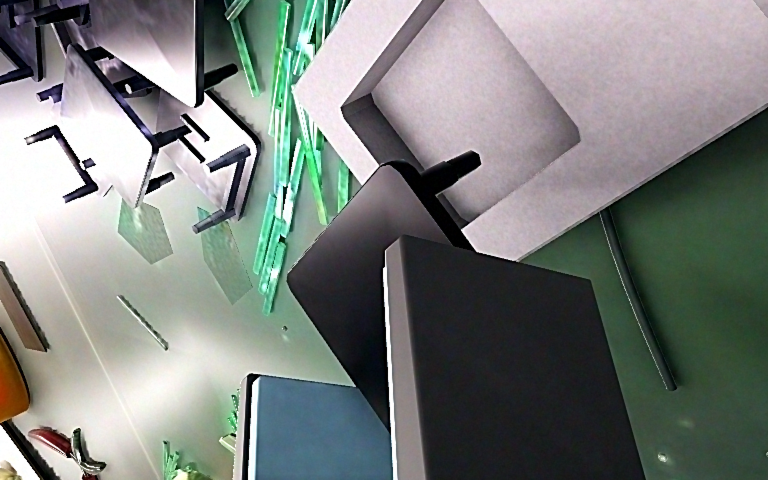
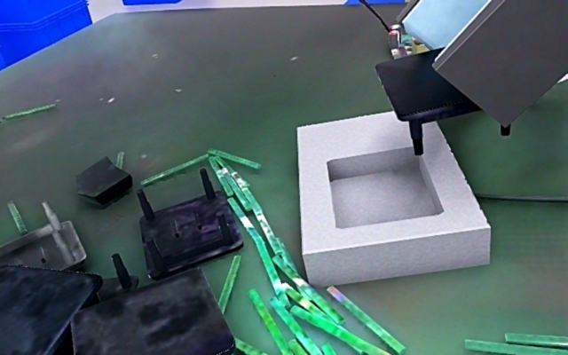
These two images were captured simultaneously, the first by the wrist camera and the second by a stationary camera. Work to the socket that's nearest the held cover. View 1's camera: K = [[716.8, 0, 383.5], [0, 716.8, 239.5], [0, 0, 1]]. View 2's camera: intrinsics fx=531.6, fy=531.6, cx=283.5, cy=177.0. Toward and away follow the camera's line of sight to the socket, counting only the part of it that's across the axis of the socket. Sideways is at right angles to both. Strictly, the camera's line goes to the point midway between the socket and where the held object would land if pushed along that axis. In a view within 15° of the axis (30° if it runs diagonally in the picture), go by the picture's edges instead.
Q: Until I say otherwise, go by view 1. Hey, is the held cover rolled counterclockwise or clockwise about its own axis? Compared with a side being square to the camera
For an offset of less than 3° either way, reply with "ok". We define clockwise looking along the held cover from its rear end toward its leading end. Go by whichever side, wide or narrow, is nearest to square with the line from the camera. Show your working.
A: Across its leading end, its midline runs from (412, 206) to (519, 353)
Square to the camera, that would run from (412, 206) to (519, 353)
So it's rolled about 0°
Final answer: ok
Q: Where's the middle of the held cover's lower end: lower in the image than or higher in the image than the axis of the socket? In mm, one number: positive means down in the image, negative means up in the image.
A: 25.9
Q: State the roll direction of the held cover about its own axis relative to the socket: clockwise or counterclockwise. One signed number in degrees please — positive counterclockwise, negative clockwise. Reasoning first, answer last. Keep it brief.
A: Across its leading end, its midline runs from (412, 206) to (519, 353)
Matched to the socket, that would run from (413, 204) to (517, 354)
So it's rolled about 2° counterclockwise
Final answer: 2
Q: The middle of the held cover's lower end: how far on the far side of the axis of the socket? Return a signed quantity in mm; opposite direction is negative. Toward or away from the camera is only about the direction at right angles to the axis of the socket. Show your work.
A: View 1: leading end at (465, 278), socket at (444, 122)
View 2: leading end at (446, 118), socket at (379, 184)
Let g be the gap along the axis, d the offset away from view 1's camera, and s the offset downward in view 1
s ≈ 25.9 mm
In view 1 it looks 10.1 mm out along the axis: 0.67 g + 0.73 d - 0.1 s = 10.1
In view 2 it looks 20.8 mm out along the axis: 0.82 g - 0.58 d + 0.02 s = 20.8
Solving: g = 22.5 mm, d = -3.2 mm
Final answer: -3.2
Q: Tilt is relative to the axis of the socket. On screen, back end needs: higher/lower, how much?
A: Lower, 3°
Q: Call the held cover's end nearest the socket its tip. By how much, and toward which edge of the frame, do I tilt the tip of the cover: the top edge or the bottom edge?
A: 3° toward the top edge
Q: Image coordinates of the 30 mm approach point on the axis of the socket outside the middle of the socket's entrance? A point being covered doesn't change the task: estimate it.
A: (341, 182)
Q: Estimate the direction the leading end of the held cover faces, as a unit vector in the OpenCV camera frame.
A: [0.68, -0.40, 0.62]
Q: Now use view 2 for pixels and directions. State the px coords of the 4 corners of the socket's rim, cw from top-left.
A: (326, 160), (417, 145), (446, 213), (334, 230)
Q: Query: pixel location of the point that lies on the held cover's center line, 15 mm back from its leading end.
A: (442, 80)
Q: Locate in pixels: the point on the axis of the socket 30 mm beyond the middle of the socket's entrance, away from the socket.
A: (372, 115)
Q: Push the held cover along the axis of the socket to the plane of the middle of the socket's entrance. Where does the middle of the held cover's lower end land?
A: (447, 170)
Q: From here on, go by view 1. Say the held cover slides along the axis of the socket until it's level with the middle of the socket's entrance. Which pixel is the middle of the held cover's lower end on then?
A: (531, 223)
